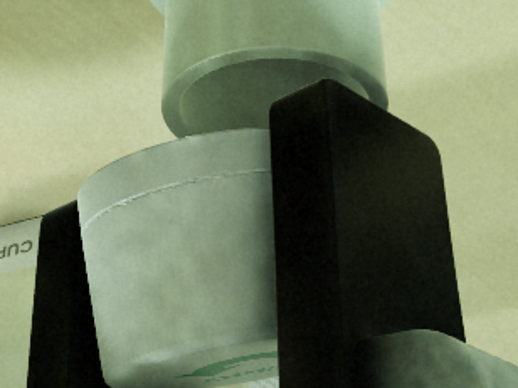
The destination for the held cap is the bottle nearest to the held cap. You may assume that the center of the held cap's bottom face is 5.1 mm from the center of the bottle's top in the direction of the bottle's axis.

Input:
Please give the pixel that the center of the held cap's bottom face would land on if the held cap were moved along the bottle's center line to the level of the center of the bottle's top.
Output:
(214, 138)
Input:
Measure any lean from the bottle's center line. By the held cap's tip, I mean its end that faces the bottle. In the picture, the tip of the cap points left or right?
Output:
left
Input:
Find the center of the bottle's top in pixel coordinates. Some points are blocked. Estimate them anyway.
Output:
(274, 113)
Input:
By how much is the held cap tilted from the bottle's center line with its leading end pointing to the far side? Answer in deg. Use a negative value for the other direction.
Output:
-11
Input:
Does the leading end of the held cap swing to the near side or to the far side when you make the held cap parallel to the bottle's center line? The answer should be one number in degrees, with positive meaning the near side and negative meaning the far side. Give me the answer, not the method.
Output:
-11
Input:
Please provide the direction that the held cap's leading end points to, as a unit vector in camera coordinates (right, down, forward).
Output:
[-0.16, -0.90, 0.42]
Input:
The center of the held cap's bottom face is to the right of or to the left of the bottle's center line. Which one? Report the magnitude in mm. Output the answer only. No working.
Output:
Left, 7 mm
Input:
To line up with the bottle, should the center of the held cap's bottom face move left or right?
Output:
Right
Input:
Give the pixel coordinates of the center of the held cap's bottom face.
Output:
(213, 177)
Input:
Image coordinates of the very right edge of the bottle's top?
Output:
(389, 112)
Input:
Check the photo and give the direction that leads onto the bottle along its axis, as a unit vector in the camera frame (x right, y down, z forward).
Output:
[0.01, -0.81, 0.58]
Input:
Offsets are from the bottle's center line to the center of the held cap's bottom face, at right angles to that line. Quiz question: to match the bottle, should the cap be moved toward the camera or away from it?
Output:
Toward it
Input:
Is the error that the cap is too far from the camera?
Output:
Yes
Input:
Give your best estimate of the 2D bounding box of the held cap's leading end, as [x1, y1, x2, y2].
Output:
[77, 126, 347, 220]
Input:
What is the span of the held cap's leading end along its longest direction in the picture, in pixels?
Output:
273 px
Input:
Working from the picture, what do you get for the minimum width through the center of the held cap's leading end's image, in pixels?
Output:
83 px
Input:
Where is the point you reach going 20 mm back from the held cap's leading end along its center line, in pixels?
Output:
(243, 358)
